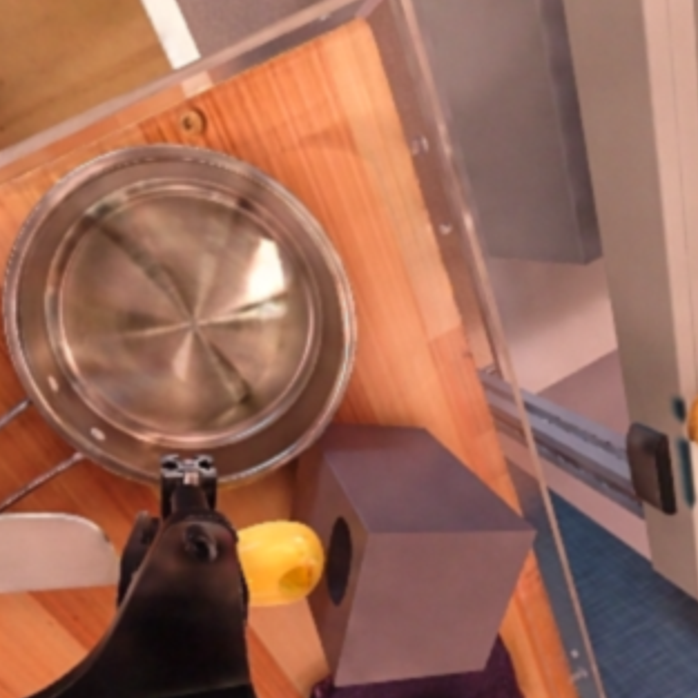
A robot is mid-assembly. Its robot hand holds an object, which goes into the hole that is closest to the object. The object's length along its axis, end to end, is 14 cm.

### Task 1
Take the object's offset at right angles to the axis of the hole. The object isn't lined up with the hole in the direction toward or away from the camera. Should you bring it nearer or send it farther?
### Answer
Nearer

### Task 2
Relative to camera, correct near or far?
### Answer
Near
